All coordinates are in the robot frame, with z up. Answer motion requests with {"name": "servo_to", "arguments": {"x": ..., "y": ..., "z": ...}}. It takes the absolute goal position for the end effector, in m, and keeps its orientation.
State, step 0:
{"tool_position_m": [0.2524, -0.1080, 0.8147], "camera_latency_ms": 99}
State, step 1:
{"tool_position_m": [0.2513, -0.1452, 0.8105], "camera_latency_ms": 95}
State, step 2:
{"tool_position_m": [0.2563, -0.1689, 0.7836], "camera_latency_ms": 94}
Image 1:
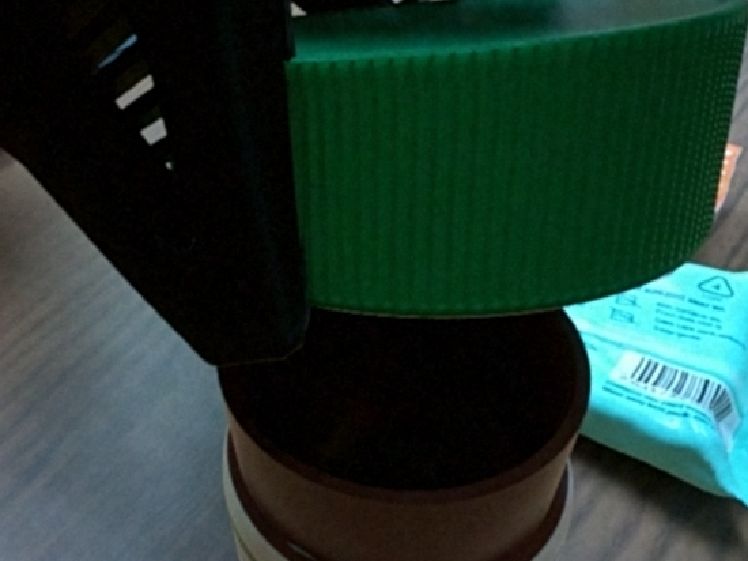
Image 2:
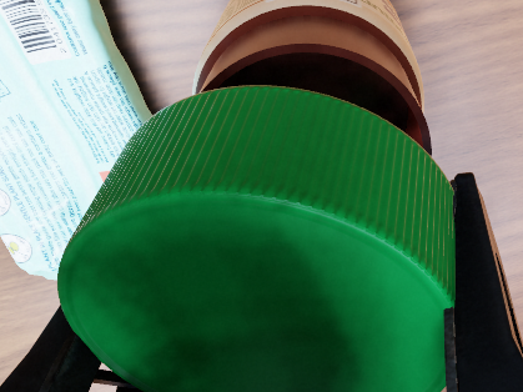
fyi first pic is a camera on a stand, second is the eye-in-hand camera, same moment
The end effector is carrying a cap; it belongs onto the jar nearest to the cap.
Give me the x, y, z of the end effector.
[0.2563, -0.1689, 0.7836]

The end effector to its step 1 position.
{"name": "servo_to", "arguments": {"x": 0.2513, "y": -0.1452, "z": 0.8105}}

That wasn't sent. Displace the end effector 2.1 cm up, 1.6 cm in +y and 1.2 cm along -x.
{"name": "servo_to", "arguments": {"x": 0.2443, "y": -0.1529, "z": 0.8046}}

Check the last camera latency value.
94 ms
